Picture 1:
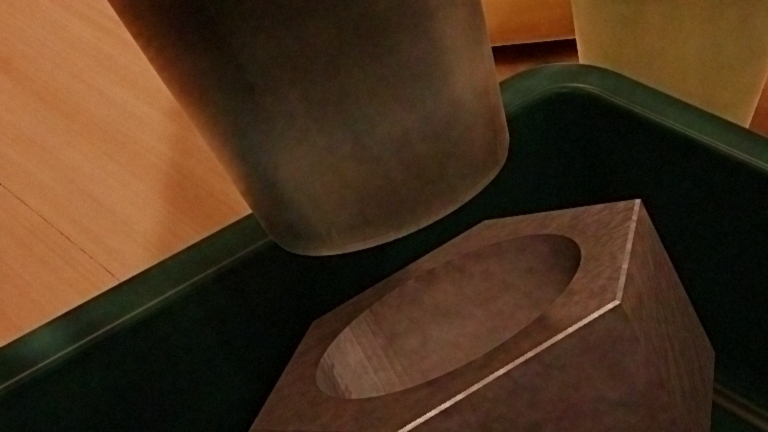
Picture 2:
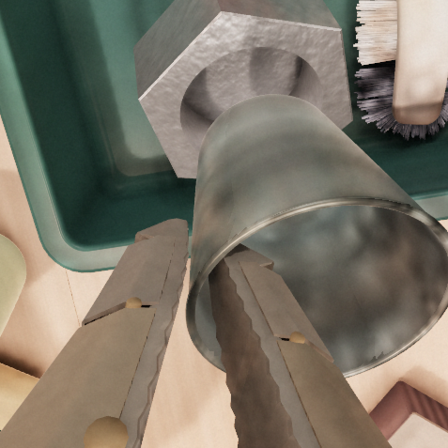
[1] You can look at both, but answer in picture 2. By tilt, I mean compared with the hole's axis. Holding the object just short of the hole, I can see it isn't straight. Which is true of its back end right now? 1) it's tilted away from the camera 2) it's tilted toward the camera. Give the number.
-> 2
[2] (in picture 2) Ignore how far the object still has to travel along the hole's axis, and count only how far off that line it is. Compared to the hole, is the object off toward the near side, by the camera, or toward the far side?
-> Toward the near side, 3.1 mm.
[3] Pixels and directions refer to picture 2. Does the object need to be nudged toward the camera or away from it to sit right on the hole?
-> Away from it
